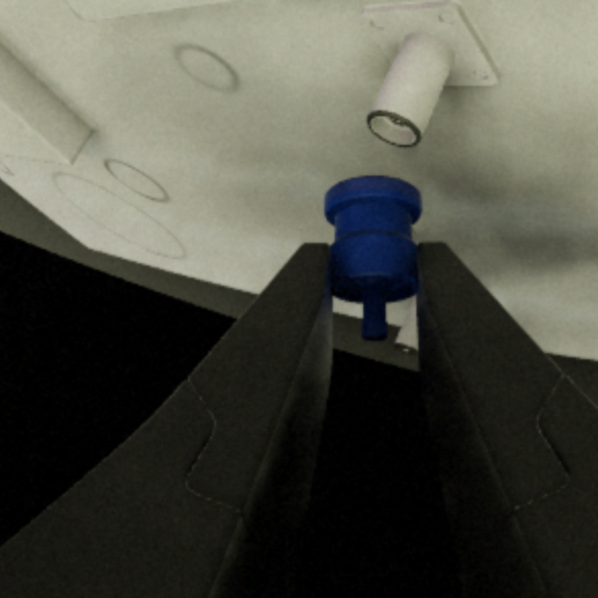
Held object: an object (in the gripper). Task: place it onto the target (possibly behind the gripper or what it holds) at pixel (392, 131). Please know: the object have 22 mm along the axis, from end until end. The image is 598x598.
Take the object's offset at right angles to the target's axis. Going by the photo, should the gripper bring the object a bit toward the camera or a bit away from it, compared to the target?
A bit toward the camera, 8.5 mm.
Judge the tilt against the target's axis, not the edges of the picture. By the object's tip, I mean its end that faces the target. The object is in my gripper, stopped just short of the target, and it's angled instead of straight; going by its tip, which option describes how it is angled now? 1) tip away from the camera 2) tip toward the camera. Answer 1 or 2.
1
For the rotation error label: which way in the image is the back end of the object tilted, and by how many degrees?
Right, 22°
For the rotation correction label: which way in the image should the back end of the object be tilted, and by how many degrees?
Left, 22°
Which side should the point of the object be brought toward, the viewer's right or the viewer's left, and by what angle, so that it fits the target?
The viewer's right, 22°
